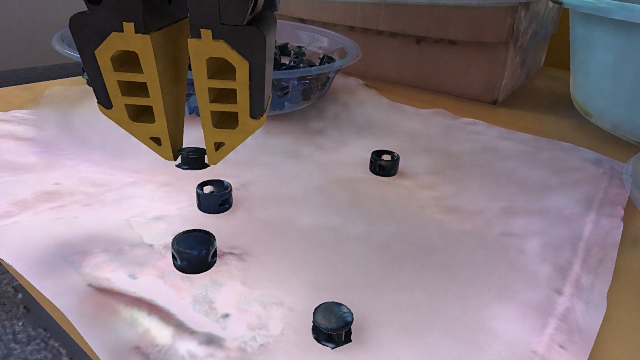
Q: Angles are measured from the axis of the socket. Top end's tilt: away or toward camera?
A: away

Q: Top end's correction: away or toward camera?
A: toward

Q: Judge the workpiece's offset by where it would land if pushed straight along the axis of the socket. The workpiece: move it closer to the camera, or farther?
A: Farther

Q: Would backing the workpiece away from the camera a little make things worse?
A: No

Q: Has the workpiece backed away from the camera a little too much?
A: No

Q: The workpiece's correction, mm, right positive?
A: 9 mm

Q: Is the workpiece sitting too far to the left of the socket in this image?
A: Yes
